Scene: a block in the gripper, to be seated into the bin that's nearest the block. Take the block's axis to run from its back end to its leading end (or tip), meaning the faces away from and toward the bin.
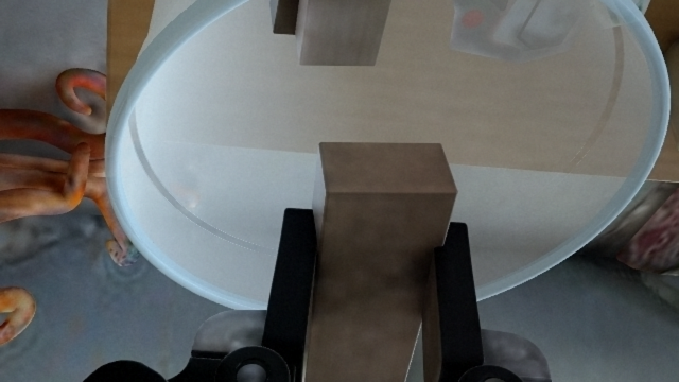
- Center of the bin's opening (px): (391, 185)
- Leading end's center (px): (358, 270)
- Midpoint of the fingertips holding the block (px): (369, 248)
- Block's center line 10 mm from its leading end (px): (364, 305)
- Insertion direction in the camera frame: [-0.11, -0.77, 0.63]
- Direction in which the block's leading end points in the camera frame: [-0.12, -0.67, 0.73]
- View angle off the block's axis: 49.0°
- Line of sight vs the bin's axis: 51.5°
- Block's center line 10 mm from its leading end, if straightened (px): (363, 309)
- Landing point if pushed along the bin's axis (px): (354, 248)

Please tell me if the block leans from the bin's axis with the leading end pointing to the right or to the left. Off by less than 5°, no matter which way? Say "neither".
neither

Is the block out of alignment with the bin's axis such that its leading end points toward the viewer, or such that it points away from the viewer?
Away

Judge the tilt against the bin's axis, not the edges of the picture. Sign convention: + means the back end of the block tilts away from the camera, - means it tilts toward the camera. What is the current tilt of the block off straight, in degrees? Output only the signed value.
-8.3

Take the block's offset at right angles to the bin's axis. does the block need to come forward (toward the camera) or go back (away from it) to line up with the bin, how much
forward, 21 mm

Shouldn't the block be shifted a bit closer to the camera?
Yes
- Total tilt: 8.4°
